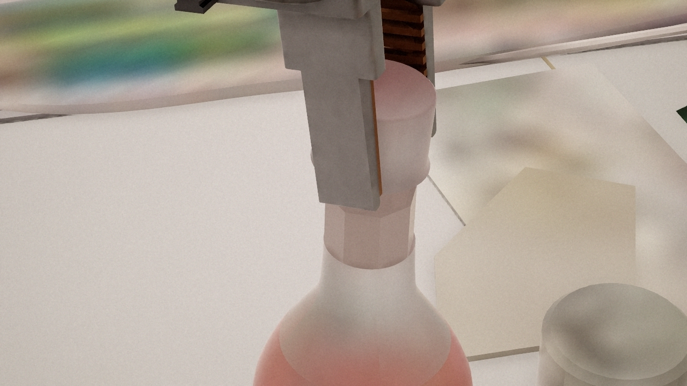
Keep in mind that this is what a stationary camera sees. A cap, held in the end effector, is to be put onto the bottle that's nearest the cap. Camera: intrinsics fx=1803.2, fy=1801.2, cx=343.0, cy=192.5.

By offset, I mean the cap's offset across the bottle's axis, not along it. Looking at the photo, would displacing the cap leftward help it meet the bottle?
No
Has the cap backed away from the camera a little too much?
Yes
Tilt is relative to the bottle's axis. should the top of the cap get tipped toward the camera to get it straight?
yes
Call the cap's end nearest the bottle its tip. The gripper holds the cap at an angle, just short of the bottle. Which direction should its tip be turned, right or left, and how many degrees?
Right, 4 degrees
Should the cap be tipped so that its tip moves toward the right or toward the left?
Its tip should move toward the right.
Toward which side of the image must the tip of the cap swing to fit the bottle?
Right
